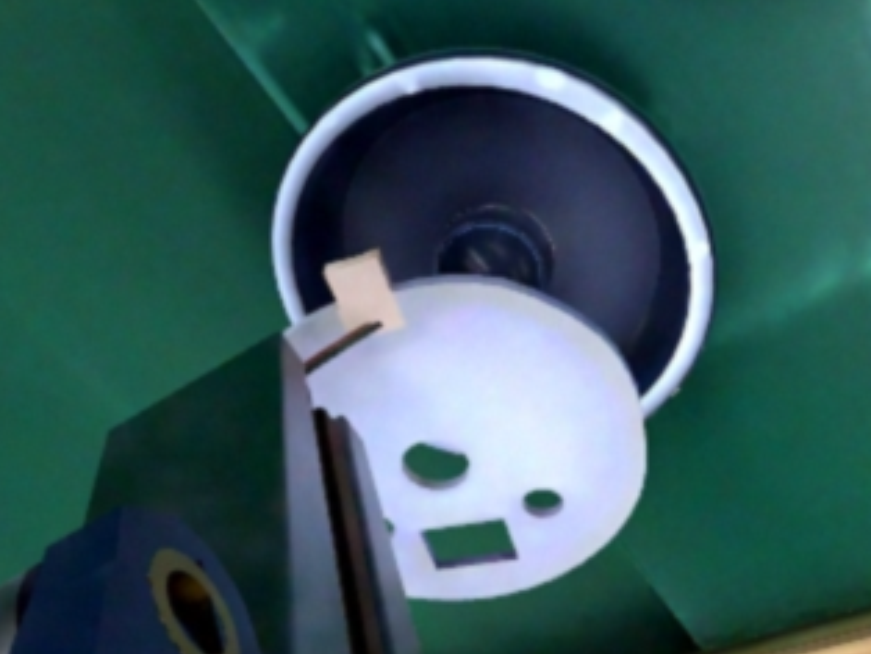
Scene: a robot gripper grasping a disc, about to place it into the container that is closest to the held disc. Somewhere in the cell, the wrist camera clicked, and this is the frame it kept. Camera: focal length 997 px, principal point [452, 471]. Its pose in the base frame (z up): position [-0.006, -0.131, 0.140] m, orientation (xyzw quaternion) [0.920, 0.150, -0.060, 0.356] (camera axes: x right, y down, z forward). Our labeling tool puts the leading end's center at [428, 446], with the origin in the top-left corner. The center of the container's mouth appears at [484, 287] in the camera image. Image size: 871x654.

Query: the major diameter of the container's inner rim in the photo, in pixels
401
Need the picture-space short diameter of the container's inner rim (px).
346
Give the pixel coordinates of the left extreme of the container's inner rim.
[296, 214]
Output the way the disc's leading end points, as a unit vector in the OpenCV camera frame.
[0.08, -0.70, 0.71]
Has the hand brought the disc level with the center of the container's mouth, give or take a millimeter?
no
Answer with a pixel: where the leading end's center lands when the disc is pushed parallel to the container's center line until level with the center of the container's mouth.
[476, 321]
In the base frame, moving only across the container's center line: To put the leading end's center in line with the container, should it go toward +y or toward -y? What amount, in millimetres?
6.1 mm +y
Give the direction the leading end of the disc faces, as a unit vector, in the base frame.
[-0.16, 0.03, -0.99]
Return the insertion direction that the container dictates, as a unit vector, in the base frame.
[0.00, 0.00, -1.00]
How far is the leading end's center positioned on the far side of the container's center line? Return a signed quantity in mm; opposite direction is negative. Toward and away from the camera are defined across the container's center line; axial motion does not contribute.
6.1
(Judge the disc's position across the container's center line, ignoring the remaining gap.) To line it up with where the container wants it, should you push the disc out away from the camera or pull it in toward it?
Pull in
